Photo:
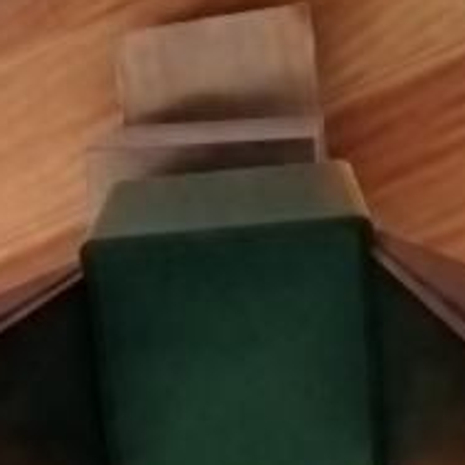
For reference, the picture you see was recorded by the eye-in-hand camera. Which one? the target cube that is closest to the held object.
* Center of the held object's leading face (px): (239, 286)
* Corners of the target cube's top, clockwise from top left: (81, 148), (315, 135), (323, 374), (99, 381)
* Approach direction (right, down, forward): [0.11, -0.24, 0.96]
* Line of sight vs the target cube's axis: 13 degrees
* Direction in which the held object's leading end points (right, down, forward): [0.08, -0.32, 0.94]

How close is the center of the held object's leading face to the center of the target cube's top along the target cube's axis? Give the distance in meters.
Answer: Hard to tell when looking along the axis: probably 0.000 to 0.015 m. A side view would settle it.
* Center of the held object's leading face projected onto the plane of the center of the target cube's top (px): (240, 279)

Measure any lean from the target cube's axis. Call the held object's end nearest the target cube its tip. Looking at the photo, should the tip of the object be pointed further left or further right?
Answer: It should be pointed further right.

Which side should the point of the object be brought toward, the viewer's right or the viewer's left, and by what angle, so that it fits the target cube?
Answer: The viewer's right, 2°

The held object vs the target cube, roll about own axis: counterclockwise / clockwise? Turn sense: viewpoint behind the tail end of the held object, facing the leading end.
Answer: Counterclockwise

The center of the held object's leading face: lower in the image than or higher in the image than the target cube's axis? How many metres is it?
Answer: 0.002 m lower

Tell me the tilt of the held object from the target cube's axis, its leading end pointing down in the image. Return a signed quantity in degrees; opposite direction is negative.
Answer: -5
